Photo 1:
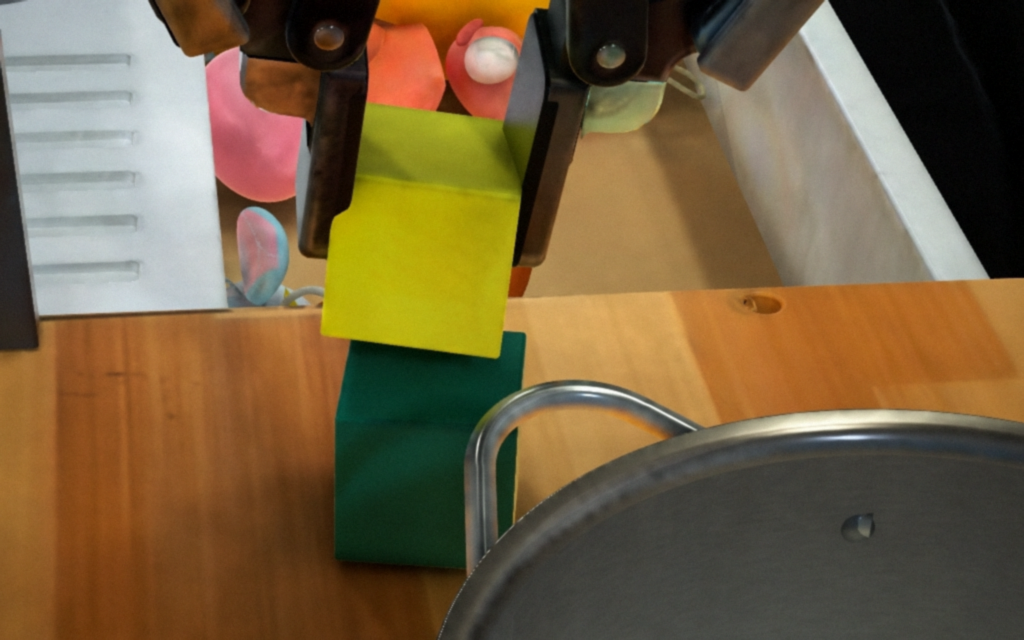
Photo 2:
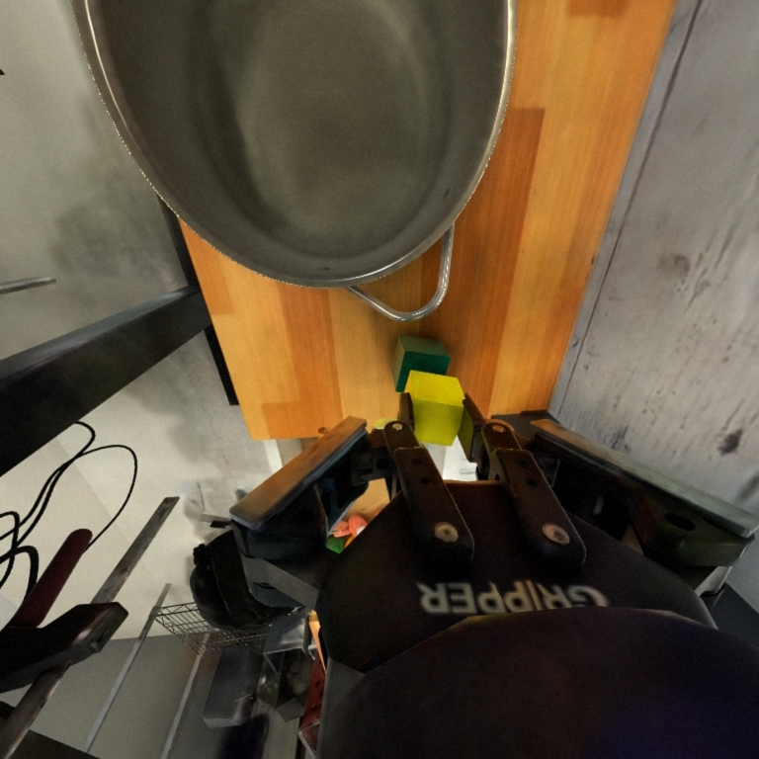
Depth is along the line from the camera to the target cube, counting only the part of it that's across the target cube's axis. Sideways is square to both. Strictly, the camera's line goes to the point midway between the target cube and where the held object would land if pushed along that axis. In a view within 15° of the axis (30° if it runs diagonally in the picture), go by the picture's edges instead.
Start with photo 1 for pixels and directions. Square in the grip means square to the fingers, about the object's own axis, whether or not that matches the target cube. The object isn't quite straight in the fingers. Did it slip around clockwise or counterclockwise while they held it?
It slipped around clockwise, 11 degrees.
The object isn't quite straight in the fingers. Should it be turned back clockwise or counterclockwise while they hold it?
It should be turned back counterclockwise, 11 degrees.
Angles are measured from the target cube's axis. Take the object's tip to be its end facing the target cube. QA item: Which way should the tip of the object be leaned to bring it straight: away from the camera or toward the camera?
The tip should be leaned 4° away from the camera.
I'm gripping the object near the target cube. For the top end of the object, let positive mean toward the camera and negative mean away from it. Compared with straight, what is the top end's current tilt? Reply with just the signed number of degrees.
-4
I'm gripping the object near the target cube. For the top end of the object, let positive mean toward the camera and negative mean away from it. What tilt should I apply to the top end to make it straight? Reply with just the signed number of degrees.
4
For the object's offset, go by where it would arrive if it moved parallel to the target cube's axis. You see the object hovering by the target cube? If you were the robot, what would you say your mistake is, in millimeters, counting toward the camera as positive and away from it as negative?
-8.1 mm
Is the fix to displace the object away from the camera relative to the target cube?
No
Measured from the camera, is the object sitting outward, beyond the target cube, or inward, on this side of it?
Outward
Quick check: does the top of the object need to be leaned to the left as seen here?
Yes.
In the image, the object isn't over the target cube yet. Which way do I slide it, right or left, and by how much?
Right, 2.9 mm
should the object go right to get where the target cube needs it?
yes
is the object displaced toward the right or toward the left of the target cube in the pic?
toward the left
